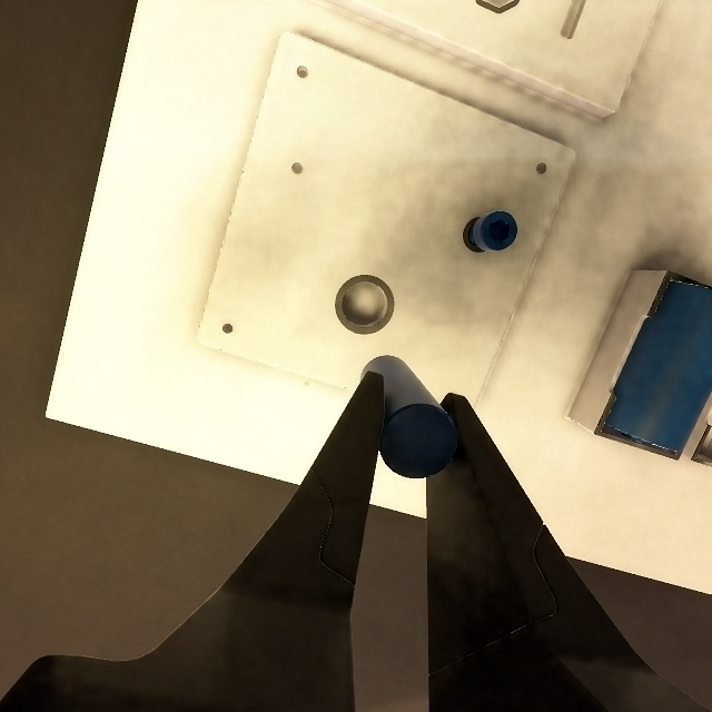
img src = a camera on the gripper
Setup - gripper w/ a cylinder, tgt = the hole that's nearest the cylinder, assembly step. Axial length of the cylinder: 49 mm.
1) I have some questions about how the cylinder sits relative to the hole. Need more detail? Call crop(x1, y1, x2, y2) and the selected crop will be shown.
crop(210, 250, 440, 480)
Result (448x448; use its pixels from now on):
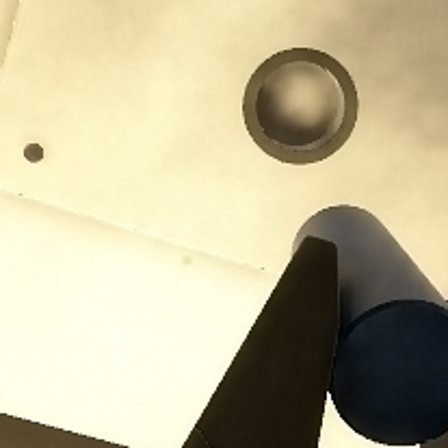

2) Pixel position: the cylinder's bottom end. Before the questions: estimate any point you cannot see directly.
(341, 254)

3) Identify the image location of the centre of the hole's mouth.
(300, 107)

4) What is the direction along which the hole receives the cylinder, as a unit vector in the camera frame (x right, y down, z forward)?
[-0.08, -0.21, 0.97]

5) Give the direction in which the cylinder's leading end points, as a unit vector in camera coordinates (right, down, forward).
[-0.07, -0.20, 0.98]

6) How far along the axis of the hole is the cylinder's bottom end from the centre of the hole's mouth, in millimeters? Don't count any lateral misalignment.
Unclear from nearly end-on: probably 22 to 40 mm. A side view would settle it.

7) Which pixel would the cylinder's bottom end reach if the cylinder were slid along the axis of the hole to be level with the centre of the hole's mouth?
(315, 208)

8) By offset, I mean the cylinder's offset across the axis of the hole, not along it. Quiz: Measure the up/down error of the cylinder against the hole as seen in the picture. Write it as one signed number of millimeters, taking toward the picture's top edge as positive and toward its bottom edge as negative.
-19.7 mm

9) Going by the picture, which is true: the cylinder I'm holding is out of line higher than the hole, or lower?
lower

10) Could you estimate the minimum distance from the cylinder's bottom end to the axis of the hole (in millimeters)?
19.9
